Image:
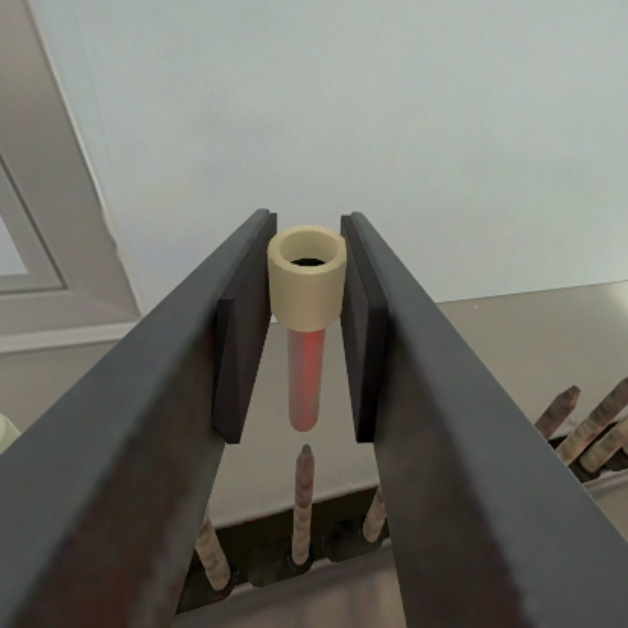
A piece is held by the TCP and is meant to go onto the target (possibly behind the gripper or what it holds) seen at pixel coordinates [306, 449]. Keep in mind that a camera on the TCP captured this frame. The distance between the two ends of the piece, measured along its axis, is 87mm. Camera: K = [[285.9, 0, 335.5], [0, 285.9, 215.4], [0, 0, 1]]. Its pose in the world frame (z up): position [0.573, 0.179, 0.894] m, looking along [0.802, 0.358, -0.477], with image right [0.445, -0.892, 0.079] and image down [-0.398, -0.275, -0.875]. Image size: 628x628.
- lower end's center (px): [303, 415]
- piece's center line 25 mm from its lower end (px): [304, 380]
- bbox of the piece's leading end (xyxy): [289, 399, 318, 431]
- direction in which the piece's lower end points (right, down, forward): [-0.07, 0.86, 0.50]
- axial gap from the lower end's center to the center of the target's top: 22.3 mm
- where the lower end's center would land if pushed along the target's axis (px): [302, 442]
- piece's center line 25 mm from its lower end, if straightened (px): [305, 378]
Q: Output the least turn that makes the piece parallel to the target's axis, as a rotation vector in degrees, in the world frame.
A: [0, 2, 0]
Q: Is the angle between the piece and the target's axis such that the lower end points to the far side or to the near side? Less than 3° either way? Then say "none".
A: none
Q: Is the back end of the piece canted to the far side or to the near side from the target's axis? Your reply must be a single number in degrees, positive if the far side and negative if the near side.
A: -2
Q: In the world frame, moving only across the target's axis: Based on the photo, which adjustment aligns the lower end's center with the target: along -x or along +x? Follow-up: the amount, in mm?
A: -x, 1.6 mm
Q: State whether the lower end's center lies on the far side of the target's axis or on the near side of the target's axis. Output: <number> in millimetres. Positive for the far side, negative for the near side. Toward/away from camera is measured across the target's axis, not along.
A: 2.9
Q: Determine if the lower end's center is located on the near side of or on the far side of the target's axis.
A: far side
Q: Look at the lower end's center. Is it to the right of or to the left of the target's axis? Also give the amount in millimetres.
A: left, 1.9 mm
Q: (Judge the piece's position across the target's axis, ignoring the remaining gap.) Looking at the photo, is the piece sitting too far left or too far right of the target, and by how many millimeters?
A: Too far left, 1.9 mm
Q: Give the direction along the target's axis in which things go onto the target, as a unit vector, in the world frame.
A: [0.00, 0.00, -1.00]
